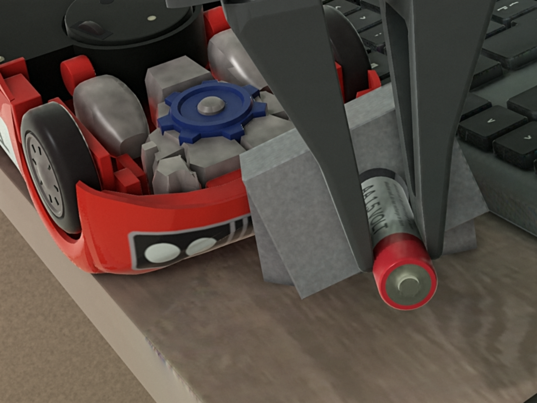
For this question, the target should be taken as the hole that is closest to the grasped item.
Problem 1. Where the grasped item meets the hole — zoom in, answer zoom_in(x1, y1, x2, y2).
zoom_in(310, 150, 470, 310)
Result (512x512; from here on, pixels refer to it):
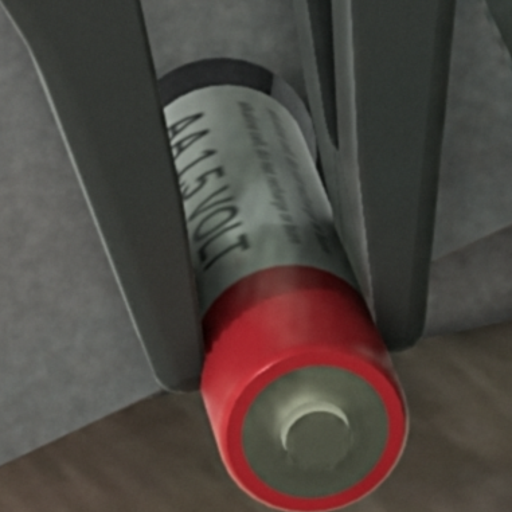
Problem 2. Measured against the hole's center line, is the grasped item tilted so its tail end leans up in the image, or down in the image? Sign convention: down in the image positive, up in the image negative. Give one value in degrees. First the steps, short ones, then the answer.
Leading end at [219, 161]
50 mm back along its center line: [318, 440]
If it were straight, that would be at [295, 320]
The difference has a component of 123.3 px down in the image
At about 13.42 px/mm, that's 123.3 / 13.42 = 9.2 mm
Its tail end leans asin(9.2 / 50) = 11° that way, so its leading end points up in the image
Answer: 11
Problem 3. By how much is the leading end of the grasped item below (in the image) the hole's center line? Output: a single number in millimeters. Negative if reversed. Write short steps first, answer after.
Leading end at [219, 161], hole at [218, 153]
Gap along the axis ≈ 3.5 mm
Pushed straight in, it lands at [215, 151]
Its miss has a component of 2.1 px up in the image
Scale that way ≈ 11.94 px/mm
Offset = 2.1 / 11.94 = 0.2 mm
Answer: -0.2
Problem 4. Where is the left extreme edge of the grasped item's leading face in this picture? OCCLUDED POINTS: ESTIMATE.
[134, 163]
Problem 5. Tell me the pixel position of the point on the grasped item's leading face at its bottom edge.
[216, 240]
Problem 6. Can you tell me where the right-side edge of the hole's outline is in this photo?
[316, 152]
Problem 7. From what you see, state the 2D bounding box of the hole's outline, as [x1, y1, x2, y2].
[120, 57, 316, 248]
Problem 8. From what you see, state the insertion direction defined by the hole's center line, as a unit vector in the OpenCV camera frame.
[-0.04, -0.23, 0.97]
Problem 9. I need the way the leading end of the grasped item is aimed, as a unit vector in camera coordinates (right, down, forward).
[-0.08, -0.40, 0.91]
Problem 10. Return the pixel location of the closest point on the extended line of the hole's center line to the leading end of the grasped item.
[223, 163]
